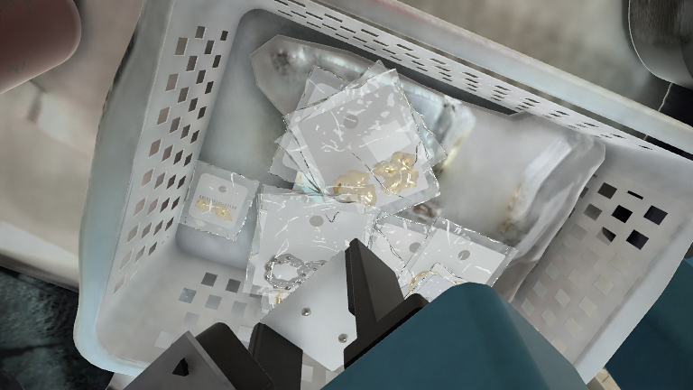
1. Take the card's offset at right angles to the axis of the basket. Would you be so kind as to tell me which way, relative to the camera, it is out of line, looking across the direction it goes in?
Away from the camera
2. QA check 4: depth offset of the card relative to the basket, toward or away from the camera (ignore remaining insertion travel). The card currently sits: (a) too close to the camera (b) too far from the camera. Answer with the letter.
b
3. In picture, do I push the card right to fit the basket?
Yes
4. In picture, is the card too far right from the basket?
No
